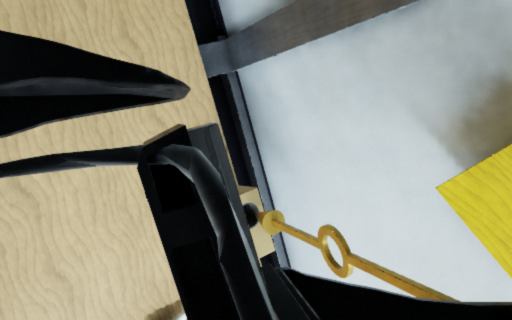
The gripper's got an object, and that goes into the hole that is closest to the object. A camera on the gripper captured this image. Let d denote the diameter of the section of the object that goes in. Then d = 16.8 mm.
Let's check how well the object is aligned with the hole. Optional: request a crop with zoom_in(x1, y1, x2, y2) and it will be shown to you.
zoom_in(210, 160, 310, 260)
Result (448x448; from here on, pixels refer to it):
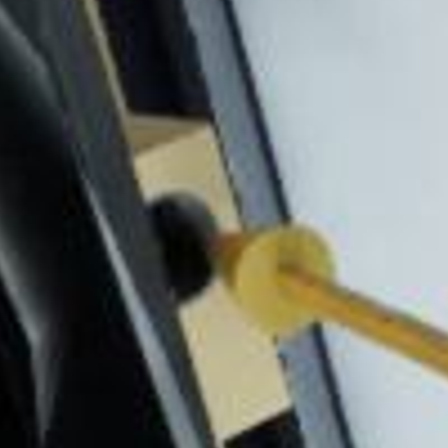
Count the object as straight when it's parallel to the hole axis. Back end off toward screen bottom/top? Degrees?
Toward screen bottom, 5°
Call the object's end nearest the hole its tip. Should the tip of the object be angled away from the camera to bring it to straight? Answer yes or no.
no
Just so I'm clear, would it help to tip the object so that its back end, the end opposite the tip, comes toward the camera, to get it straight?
No
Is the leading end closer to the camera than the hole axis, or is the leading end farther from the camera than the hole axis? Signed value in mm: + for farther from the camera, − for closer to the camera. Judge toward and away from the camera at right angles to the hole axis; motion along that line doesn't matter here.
4.5
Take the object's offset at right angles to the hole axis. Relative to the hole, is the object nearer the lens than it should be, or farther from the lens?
Farther
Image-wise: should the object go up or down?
Down
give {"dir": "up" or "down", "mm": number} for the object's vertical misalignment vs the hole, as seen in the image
{"dir": "up", "mm": 2.6}
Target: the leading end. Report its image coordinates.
[205, 241]
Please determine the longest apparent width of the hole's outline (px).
107
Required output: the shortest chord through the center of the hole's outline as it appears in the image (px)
92
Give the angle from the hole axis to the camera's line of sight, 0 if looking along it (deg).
29
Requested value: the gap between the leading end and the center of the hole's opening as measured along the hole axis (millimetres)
2.4
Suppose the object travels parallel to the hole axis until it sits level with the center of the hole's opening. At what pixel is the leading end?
[198, 240]
